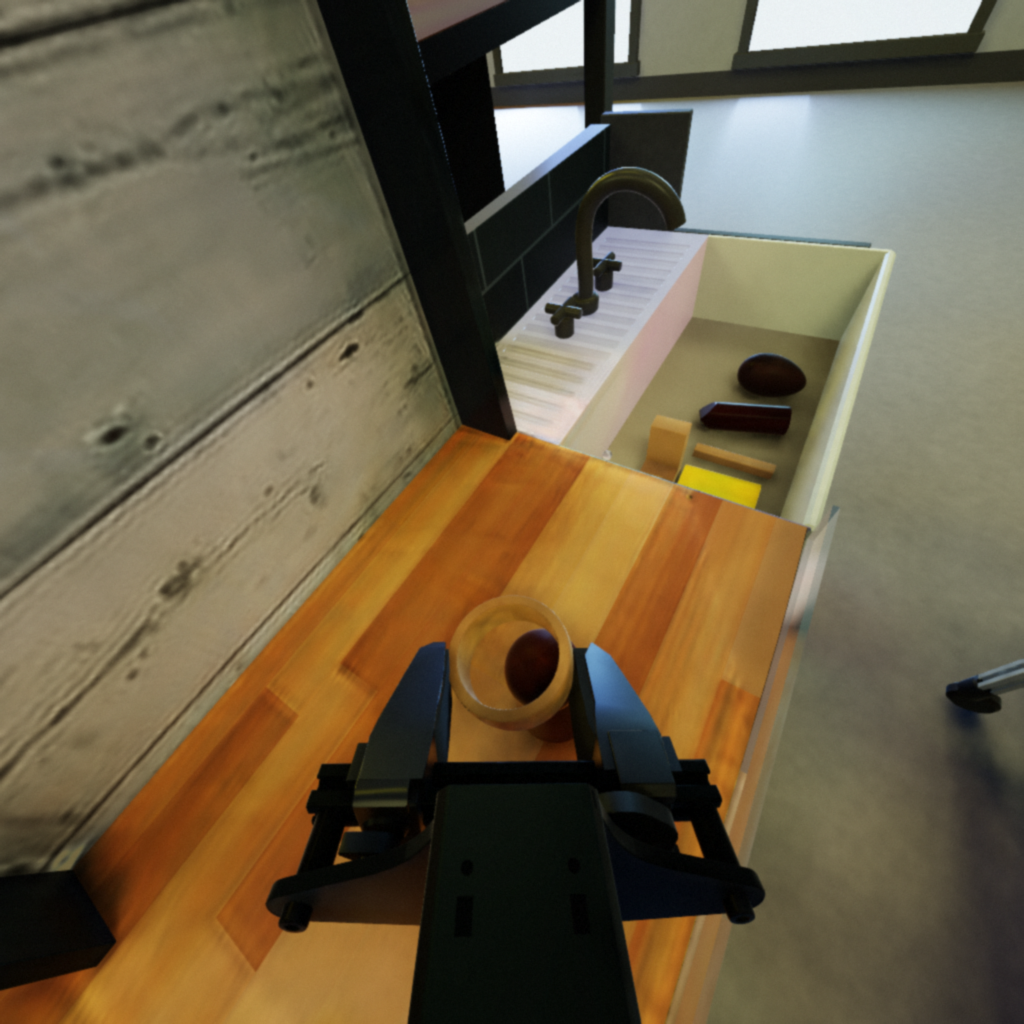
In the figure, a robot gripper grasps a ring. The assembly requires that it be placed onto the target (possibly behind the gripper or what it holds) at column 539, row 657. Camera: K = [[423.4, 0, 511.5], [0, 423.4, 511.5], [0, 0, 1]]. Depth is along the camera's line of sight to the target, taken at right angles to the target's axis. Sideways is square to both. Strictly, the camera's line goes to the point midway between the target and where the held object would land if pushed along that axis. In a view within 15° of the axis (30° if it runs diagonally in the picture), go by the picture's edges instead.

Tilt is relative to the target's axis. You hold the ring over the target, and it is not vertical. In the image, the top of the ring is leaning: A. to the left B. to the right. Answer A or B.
A
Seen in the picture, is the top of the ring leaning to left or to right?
left
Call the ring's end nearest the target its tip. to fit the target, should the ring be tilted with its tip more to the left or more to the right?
left
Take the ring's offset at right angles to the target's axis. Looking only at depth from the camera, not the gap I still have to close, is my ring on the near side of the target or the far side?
It's on the near side.
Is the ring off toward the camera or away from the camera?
toward the camera
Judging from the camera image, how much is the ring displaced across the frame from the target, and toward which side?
8.9 mm toward the left
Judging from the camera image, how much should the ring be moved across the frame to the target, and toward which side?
8.9 mm toward the right
